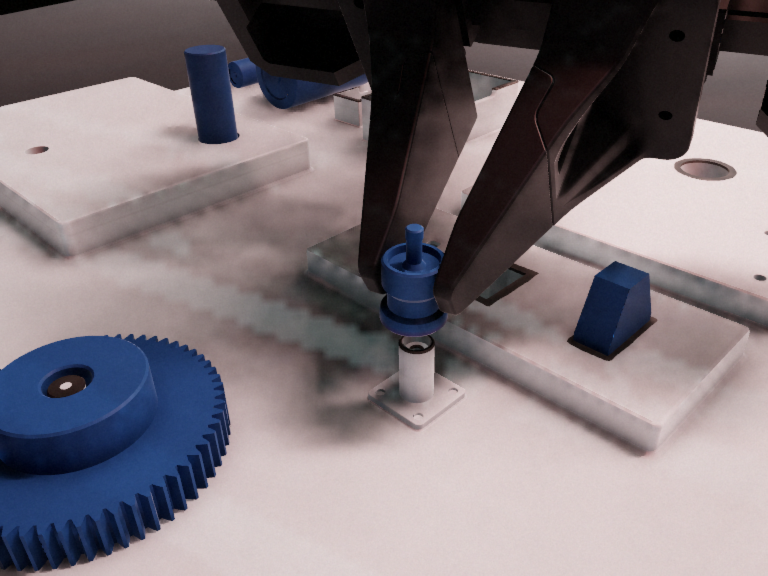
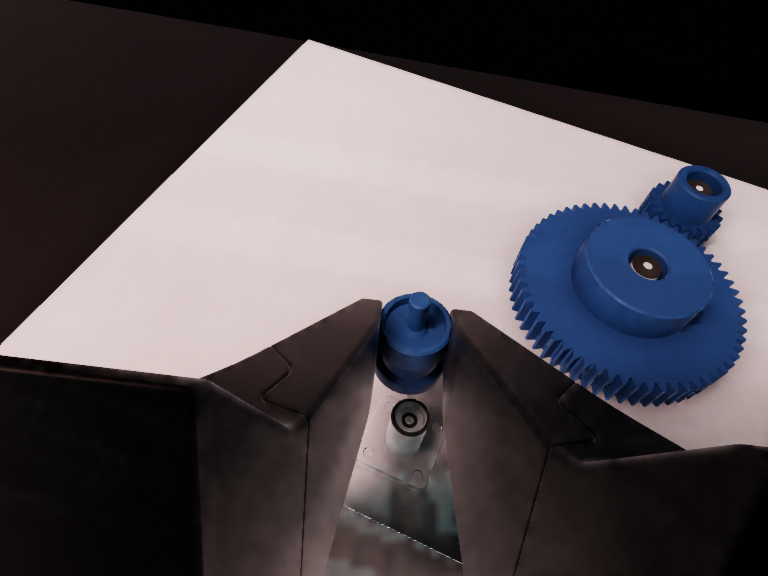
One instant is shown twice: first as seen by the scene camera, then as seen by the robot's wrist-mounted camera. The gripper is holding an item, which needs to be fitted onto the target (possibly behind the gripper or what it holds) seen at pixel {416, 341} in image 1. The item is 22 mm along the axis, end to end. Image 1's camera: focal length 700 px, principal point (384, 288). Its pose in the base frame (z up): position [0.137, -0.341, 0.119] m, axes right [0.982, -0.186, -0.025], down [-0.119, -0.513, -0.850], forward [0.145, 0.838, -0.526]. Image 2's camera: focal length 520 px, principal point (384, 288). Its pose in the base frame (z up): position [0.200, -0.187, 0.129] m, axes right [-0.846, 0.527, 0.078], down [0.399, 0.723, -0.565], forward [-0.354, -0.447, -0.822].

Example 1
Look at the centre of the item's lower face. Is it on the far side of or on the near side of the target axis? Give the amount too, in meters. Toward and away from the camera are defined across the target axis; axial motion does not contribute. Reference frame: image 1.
near side, 0.0070 m
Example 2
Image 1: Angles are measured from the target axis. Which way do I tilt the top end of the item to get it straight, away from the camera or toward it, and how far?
Away from the camera, 2.7 degrees
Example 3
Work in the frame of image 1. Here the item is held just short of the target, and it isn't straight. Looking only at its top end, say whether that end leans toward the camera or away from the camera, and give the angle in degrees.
Toward the camera, 2.7°
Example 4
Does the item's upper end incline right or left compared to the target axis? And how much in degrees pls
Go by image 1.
right, 0.6 degrees
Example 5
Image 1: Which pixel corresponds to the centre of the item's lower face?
(413, 317)
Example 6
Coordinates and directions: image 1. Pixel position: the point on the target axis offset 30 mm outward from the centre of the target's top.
(416, 224)
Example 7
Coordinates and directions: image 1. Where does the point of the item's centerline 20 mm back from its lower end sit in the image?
(414, 236)
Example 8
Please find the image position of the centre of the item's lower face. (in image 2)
(408, 362)
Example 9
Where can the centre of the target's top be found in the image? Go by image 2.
(410, 416)
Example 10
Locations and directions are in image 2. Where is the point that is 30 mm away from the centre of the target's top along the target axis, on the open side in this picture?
(432, 350)
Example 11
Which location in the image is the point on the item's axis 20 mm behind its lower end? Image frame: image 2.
(419, 305)
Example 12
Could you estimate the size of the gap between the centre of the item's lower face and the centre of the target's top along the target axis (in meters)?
0.0115 m
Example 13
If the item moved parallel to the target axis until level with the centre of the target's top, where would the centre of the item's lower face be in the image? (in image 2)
(402, 386)
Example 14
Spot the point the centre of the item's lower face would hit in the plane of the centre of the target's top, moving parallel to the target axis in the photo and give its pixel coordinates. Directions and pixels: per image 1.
(413, 360)
